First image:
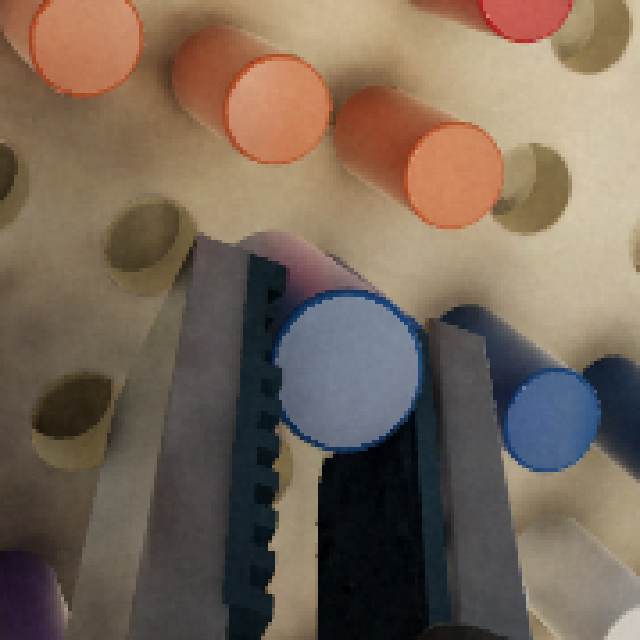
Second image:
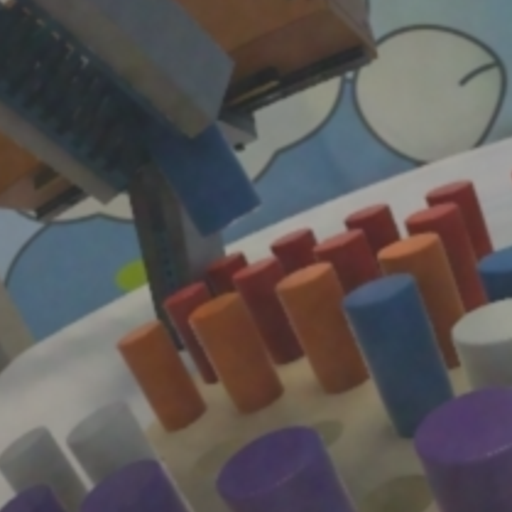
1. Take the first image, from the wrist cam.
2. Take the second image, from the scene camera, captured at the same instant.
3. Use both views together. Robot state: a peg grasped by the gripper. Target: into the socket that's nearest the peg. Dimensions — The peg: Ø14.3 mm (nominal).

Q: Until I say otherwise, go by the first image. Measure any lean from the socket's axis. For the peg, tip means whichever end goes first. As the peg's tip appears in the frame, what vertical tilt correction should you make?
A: Tip tilted up
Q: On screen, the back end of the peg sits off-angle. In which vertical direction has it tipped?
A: Up
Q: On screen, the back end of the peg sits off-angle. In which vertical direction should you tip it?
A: Down
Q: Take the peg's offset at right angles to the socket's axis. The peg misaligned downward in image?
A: No
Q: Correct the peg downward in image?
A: Yes
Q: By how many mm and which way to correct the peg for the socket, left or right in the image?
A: 3.2 mm left
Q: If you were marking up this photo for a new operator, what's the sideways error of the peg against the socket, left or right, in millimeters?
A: Right, 3.2 mm
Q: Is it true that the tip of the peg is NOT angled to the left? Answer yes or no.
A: yes
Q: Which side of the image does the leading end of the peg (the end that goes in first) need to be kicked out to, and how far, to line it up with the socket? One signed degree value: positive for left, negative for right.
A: 7°
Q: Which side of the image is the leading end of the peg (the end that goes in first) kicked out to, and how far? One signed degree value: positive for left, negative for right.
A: -7°
